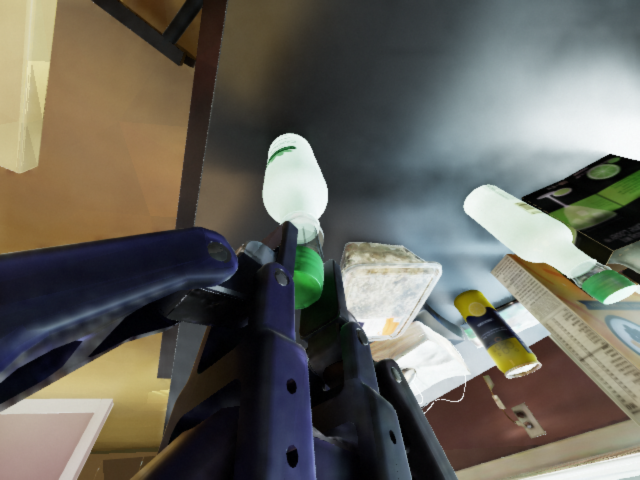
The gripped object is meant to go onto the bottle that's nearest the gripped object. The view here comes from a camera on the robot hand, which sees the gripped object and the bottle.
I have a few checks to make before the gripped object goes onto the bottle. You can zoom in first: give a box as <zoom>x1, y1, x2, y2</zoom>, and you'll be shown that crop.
<zoom>250, 200, 350, 300</zoom>
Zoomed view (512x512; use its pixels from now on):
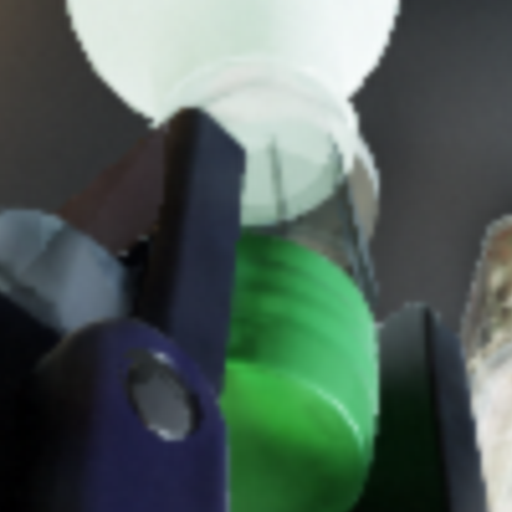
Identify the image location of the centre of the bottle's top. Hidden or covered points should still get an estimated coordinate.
(275, 301)
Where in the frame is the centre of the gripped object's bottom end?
(242, 332)
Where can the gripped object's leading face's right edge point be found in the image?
(375, 330)
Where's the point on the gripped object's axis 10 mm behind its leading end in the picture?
(231, 406)
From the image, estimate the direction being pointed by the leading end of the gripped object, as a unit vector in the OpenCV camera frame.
[0.01, -0.56, 0.83]
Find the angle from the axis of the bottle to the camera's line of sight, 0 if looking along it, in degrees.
43
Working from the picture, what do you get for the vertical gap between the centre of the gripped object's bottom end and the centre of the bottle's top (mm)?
4.1
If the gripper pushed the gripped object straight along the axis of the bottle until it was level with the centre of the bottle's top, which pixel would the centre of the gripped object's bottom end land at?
(239, 303)
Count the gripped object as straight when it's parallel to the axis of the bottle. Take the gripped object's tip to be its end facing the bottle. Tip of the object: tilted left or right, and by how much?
Right by 8°
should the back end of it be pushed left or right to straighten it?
right
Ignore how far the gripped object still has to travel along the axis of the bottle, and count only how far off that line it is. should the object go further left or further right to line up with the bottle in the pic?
further right
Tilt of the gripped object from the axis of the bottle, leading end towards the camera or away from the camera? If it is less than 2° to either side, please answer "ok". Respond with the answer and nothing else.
Away
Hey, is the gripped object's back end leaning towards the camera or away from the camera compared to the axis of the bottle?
Towards
